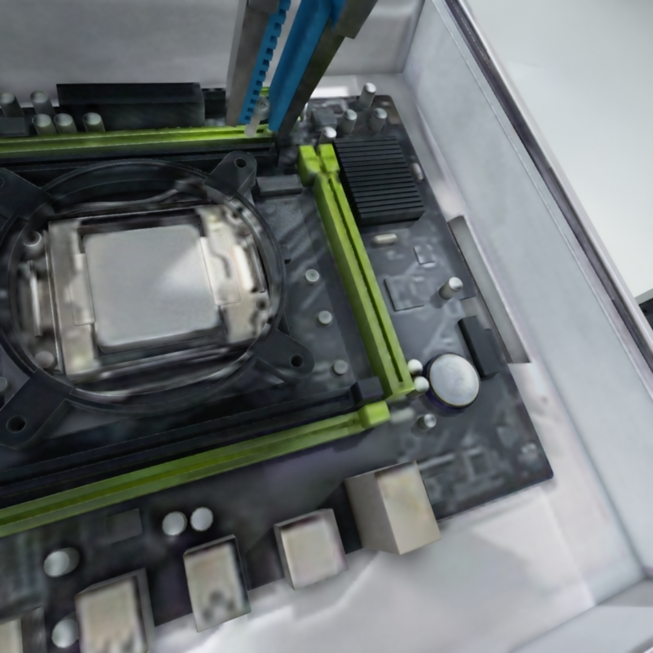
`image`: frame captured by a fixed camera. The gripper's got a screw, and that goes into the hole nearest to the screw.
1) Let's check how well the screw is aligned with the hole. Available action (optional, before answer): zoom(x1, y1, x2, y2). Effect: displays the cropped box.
zoom(170, 70, 300, 200)
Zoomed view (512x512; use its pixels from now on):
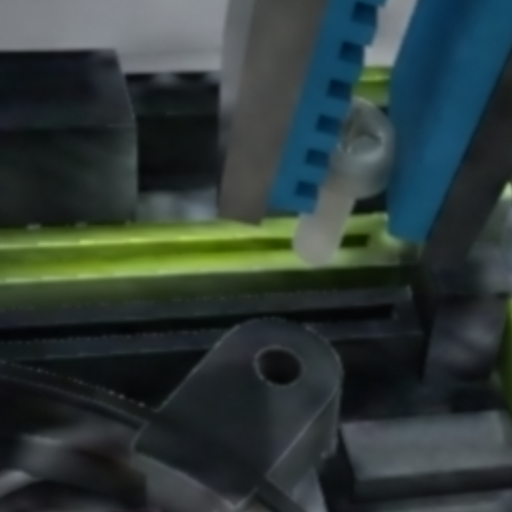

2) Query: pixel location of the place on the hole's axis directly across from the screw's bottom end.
(288, 266)

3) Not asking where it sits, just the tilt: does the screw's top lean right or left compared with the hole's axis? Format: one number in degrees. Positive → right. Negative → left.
8

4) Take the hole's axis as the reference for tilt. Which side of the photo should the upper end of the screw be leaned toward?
The left.

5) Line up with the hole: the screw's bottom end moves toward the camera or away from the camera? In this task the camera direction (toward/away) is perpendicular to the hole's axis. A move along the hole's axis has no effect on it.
toward

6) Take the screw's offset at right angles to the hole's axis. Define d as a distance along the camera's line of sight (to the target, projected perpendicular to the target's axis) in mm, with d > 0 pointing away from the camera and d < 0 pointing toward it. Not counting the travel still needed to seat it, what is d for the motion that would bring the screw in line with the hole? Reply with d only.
-2.5

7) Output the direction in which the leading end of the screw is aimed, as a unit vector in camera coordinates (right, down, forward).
[-0.36, 0.27, 0.89]

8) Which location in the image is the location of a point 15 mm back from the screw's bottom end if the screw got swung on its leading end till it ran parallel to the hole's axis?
(327, 112)

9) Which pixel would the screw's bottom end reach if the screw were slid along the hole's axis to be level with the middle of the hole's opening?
(302, 349)

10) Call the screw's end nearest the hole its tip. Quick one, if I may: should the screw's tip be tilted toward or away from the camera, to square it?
Toward

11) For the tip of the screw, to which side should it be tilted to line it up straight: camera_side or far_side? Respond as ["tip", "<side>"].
["tip", "camera_side"]

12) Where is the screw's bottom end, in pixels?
(313, 249)

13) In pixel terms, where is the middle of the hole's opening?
(279, 366)
